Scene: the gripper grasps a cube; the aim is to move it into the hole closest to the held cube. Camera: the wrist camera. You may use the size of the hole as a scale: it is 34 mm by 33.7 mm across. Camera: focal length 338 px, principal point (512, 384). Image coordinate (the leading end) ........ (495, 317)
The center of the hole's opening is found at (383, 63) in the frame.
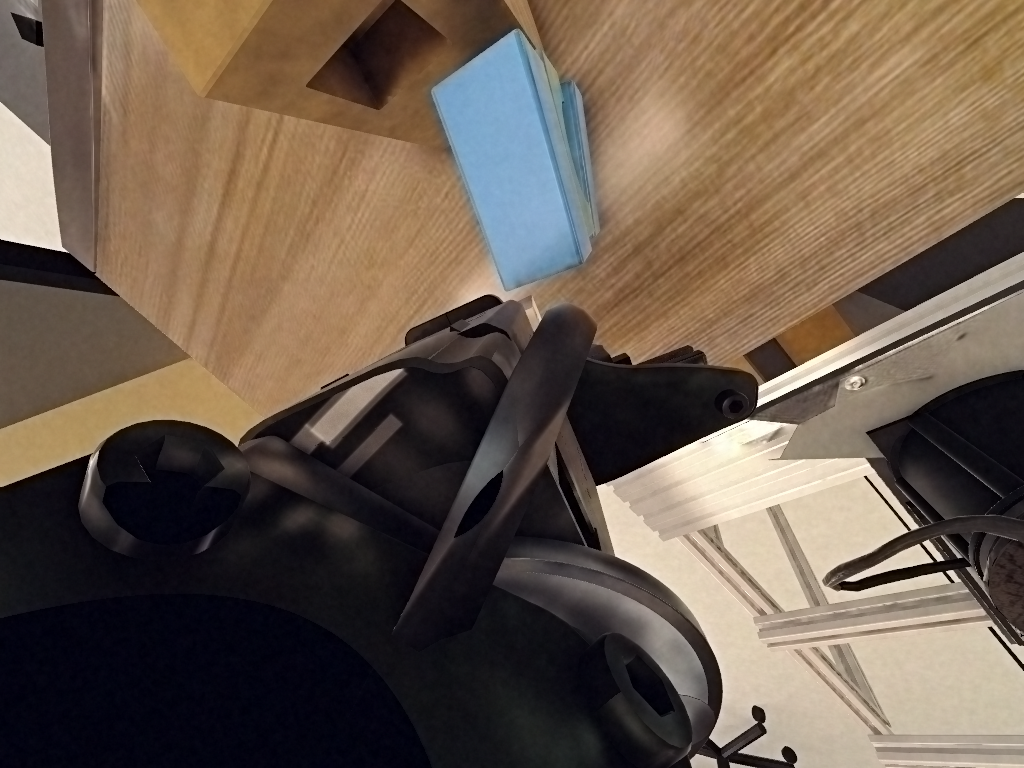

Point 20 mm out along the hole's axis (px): (418, 137)
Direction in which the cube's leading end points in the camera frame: [-0.43, -0.84, -0.33]
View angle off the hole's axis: 64 degrees
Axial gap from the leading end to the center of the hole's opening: 81 mm
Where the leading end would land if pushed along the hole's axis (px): (373, 64)
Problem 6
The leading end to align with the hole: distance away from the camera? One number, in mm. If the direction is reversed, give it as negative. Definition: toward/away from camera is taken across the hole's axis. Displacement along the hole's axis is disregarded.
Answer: 2
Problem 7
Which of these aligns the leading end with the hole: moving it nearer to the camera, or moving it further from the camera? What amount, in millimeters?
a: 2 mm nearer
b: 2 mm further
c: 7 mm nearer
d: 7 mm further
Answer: b
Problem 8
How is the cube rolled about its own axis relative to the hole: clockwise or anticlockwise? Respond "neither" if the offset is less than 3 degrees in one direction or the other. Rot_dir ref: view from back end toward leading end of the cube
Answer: Clockwise
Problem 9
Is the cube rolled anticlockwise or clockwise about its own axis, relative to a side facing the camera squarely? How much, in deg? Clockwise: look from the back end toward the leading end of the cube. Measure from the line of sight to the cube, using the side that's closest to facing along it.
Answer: Anticlockwise, 9 degrees
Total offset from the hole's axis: 4 mm
